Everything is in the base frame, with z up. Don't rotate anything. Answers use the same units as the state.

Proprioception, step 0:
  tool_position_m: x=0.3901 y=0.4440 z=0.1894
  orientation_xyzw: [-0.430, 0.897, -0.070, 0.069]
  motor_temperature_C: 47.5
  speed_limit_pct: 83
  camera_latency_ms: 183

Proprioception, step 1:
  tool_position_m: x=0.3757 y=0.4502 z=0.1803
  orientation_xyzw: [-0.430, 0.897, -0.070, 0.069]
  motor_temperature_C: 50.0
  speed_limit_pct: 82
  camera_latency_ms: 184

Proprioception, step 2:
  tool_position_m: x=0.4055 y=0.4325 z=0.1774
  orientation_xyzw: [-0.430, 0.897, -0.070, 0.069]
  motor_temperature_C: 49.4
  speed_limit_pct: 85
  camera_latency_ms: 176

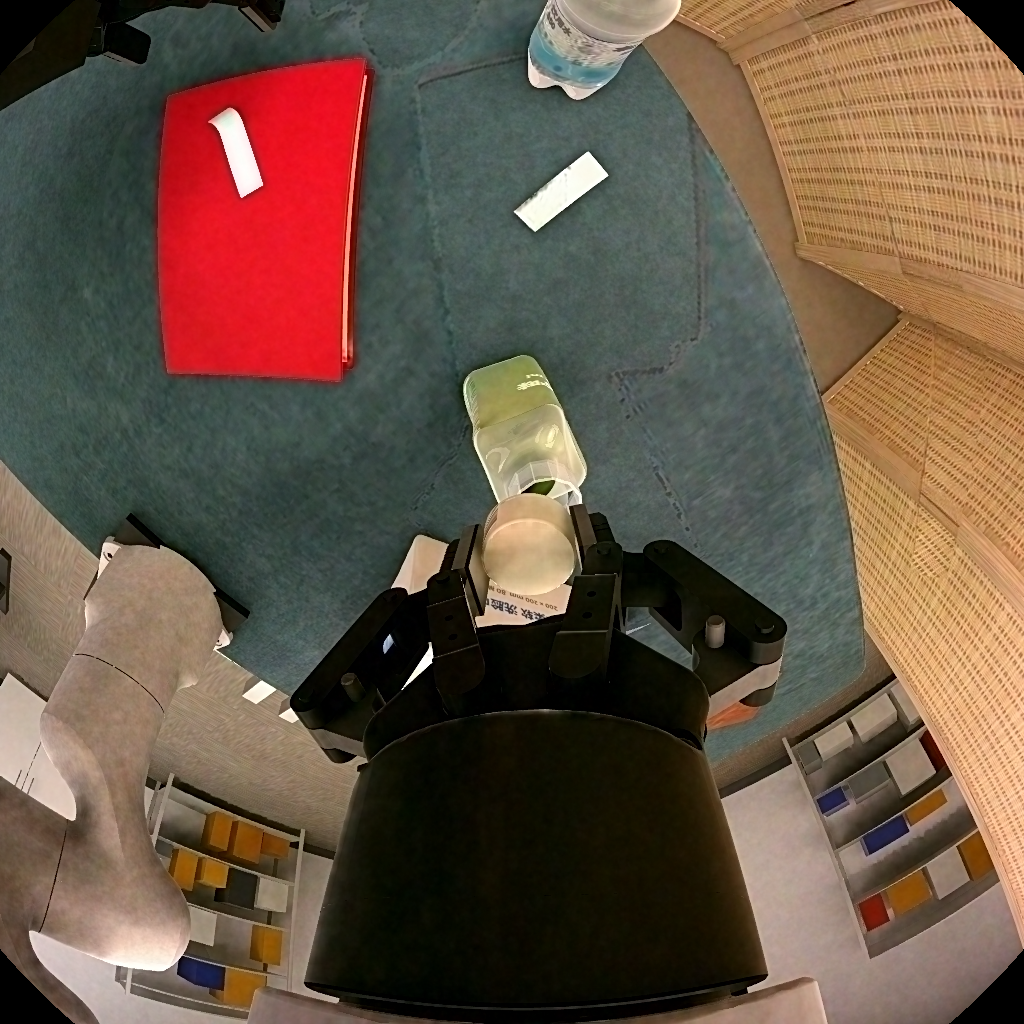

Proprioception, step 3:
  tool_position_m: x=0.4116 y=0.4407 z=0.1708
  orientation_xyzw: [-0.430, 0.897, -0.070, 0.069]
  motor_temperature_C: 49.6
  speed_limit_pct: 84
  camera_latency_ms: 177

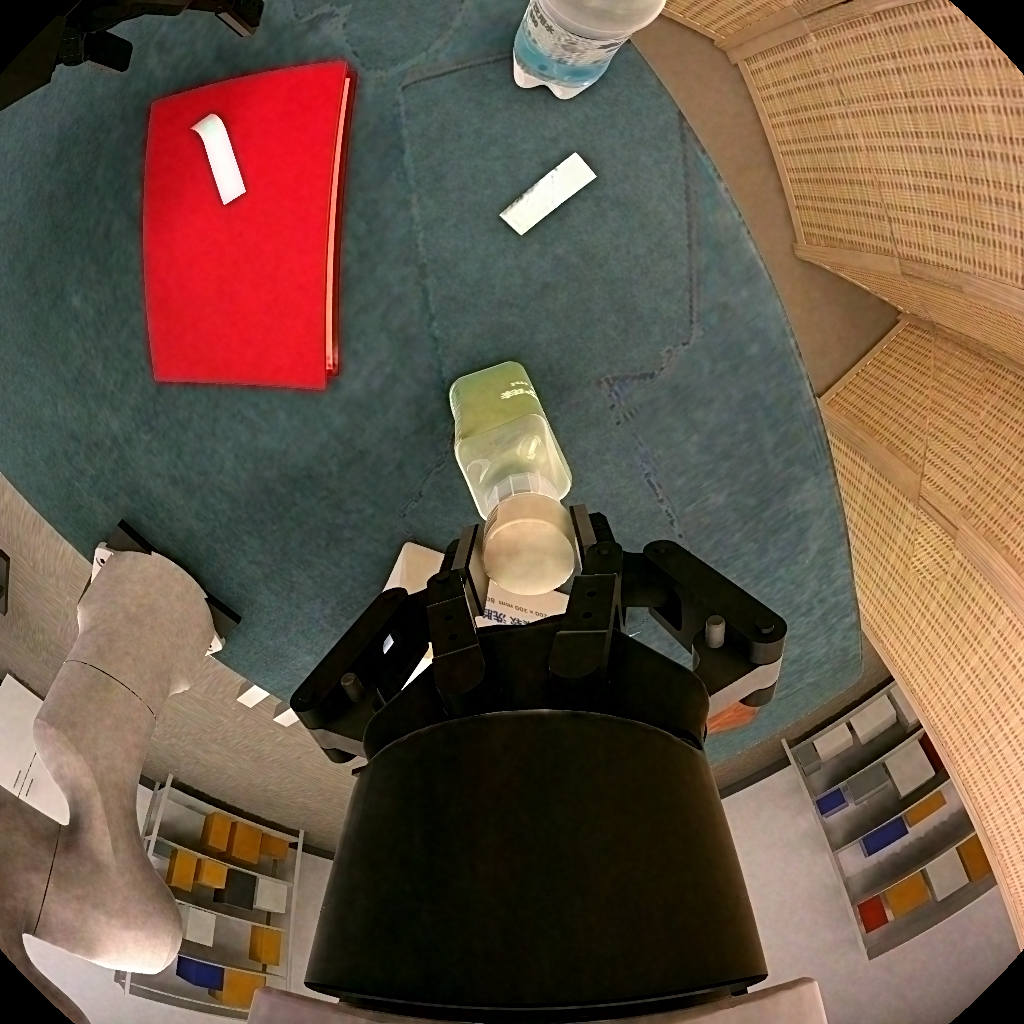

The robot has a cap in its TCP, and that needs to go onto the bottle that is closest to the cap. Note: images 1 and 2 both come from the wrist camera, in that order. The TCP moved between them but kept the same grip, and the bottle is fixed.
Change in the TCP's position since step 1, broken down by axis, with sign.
x=0.0359 y=-0.0095 z=-0.0095

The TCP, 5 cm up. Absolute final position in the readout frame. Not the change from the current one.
x=0.4116 y=0.4407 z=0.2208

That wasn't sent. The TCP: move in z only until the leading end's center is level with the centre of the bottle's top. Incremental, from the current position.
x=0.0000 y=0.0000 z=-0.0070
